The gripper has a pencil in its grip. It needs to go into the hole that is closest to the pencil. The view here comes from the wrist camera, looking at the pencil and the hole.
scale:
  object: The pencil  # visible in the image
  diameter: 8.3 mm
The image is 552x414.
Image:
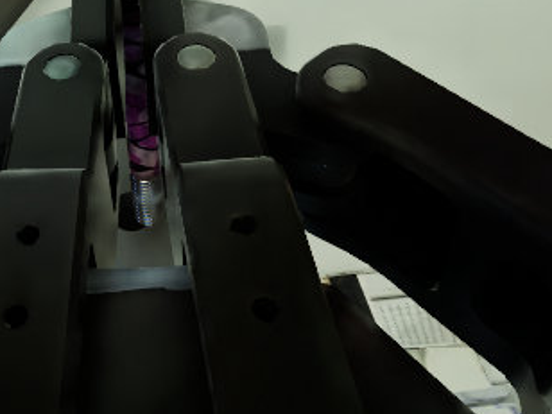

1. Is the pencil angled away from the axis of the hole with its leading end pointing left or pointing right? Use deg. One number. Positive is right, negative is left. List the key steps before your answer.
Leading end at (150, 215)
50 mm back along its center line: (137, 73)
If it were straight, that would be at (137, 88)
The difference has a component of 2.0 px right
At about 4.65 px/mm, that's 2.0 / 4.65 = 0.4 mm
Its rear end leans asin(0.4 / 50) = 0° that way
Answer: 0
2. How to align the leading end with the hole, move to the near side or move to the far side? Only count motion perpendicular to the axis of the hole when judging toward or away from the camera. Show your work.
Leading end at (150, 215), hole at (131, 211)
Gap along the axis ≈ 0.4 mm
Pushed straight in, it lands at (150, 216)
Its miss has a component of 6.8 px to the near side
Scale that way ≈ 3.36 px/mm
Offset = 6.8 / 3.36 = 2.0 mm
Answer: Far side
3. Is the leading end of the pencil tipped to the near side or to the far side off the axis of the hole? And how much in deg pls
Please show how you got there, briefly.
If it were straight, the pencil would be seen about 32° from end-on
It's seen about 37° from end-on
Its rear end leans 37 - 32 = 5° to the far side, so its leading end points to the near side
Answer: 5° to the near side
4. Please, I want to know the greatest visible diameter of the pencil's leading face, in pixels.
32
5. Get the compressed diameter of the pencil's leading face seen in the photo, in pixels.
26
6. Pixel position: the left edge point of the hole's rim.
(109, 213)
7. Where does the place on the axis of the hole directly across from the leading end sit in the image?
(131, 210)
